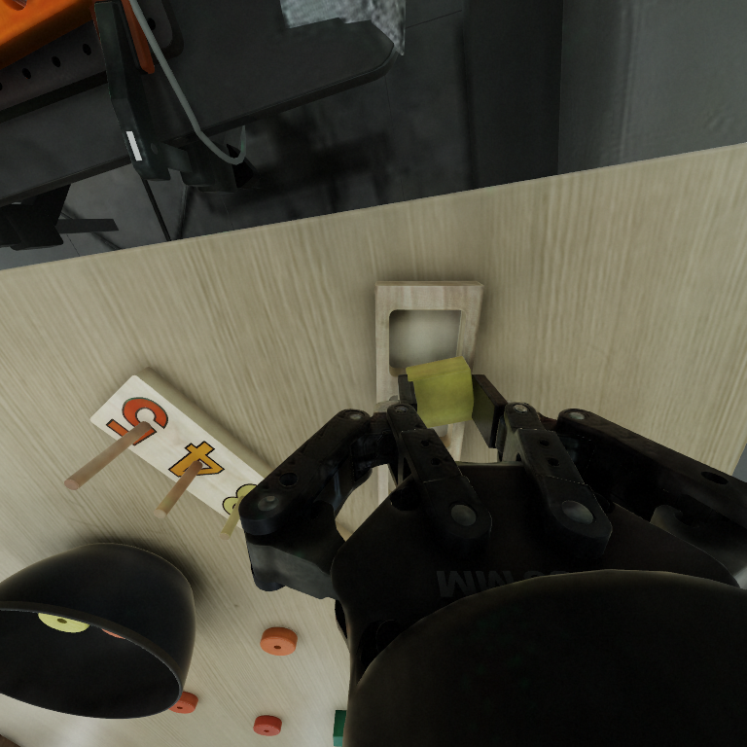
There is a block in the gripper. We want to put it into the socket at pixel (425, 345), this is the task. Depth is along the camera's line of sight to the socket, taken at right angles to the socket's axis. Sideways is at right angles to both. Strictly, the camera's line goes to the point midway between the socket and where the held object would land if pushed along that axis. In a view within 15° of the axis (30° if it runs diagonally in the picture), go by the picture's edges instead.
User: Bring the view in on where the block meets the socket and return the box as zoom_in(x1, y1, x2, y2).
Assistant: zoom_in(310, 250, 540, 480)
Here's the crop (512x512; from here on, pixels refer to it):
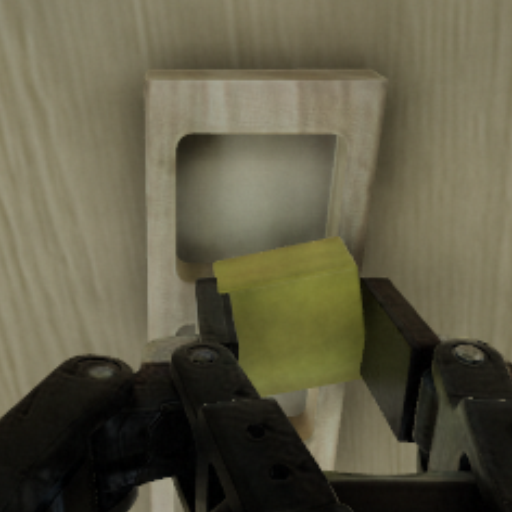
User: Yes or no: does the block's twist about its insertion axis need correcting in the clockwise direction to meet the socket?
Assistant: Yes
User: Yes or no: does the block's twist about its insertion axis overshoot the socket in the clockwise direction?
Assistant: No
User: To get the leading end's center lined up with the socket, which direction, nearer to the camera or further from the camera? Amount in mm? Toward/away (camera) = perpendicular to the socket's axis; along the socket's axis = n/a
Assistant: Nearer, 24.0 mm
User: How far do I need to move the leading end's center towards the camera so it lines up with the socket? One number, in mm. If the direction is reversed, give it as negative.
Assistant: 24.0
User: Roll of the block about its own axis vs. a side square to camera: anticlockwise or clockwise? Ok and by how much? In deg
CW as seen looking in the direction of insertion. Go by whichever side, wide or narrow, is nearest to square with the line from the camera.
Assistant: Clockwise, 7°
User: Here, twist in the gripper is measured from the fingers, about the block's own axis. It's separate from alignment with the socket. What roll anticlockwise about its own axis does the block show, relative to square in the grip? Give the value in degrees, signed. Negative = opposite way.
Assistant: 13
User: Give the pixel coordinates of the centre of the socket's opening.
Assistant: [257, 212]
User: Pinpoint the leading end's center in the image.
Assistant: [284, 301]
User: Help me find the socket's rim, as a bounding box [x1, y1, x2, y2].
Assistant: [173, 133, 350, 284]
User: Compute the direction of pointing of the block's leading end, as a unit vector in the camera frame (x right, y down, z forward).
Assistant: [0.03, -0.44, 0.90]
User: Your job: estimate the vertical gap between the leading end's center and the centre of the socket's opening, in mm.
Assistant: 3.0 mm
